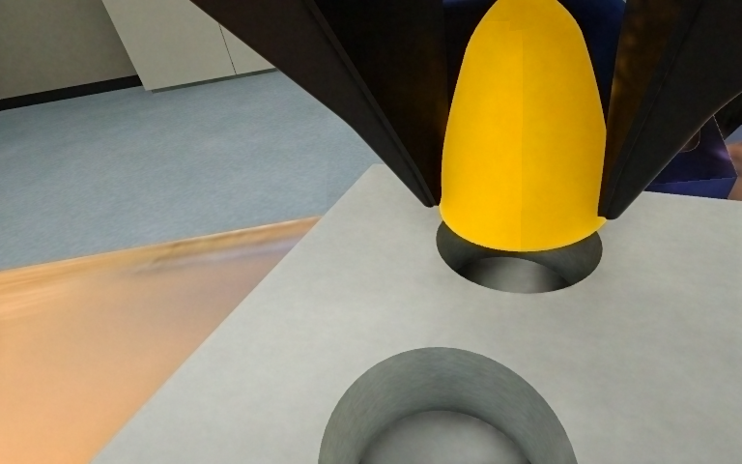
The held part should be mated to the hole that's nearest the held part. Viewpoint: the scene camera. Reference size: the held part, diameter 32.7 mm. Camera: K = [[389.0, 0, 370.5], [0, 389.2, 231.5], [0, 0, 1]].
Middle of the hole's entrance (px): (514, 236)
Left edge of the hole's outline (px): (437, 230)
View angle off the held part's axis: 56°
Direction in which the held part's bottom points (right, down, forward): [0.21, 0.79, 0.58]
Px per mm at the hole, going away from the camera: 2.8
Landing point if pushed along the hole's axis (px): (516, 236)
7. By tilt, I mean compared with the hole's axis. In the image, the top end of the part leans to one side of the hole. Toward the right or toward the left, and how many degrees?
Toward the left, 4°
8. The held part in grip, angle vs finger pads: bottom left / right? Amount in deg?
Right, 1°
